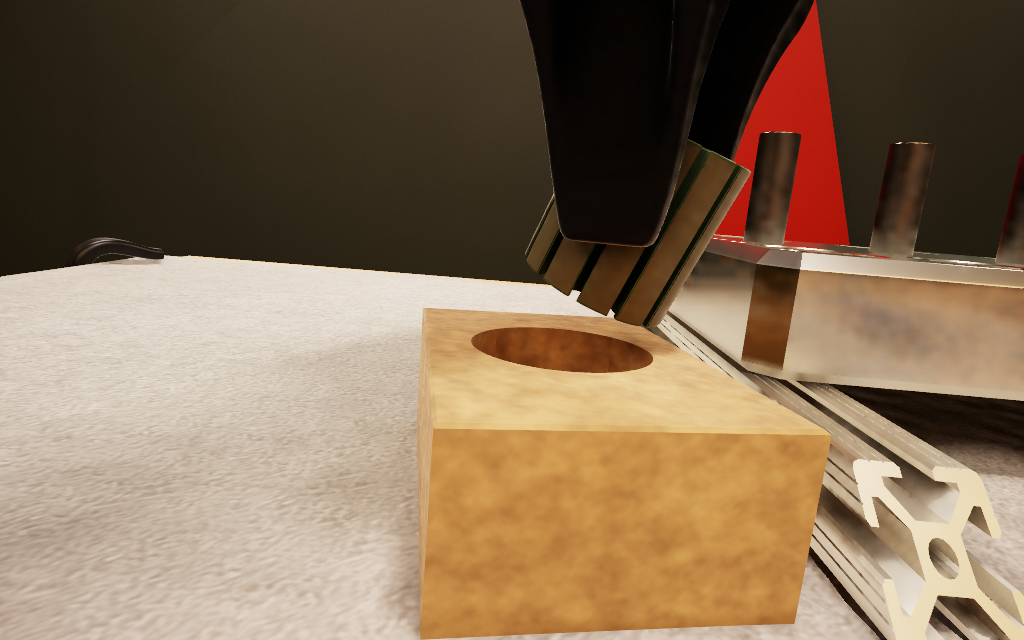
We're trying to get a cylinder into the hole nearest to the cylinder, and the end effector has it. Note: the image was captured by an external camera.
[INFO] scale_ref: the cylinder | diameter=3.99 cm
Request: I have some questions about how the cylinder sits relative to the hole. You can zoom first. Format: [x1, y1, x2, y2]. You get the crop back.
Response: [350, 130, 770, 550]
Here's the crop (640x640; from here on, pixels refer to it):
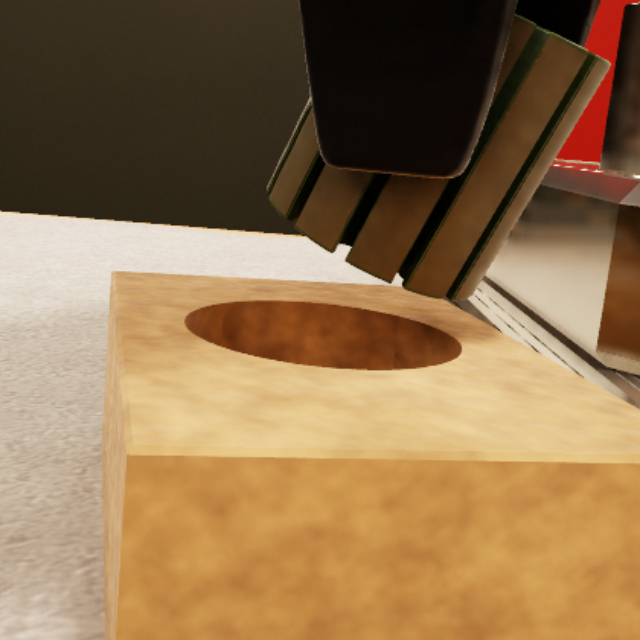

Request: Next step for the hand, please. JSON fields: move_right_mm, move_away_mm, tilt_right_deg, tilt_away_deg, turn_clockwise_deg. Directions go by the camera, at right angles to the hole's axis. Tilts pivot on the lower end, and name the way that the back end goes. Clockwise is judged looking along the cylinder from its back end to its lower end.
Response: {"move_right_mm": -6.3, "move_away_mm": -14.6, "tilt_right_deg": -21, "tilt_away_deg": 9, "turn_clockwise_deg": 0}

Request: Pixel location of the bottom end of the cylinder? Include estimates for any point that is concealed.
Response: (369, 238)

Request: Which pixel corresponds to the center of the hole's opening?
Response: (321, 330)

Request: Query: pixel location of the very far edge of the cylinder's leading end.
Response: (376, 212)

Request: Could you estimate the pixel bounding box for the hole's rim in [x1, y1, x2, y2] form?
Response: [184, 300, 462, 370]

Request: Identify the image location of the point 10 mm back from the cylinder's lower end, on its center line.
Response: (396, 187)

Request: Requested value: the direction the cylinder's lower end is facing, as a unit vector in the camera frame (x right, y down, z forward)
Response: [-0.41, 0.84, 0.36]

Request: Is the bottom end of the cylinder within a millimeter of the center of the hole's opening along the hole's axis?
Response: no

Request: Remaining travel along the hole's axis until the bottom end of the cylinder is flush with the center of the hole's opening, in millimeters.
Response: 14 mm

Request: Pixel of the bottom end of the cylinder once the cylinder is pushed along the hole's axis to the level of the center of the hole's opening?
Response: (361, 316)

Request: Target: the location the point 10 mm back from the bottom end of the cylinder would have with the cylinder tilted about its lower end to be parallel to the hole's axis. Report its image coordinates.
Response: (376, 180)

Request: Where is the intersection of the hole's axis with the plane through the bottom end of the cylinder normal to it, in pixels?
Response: (330, 245)
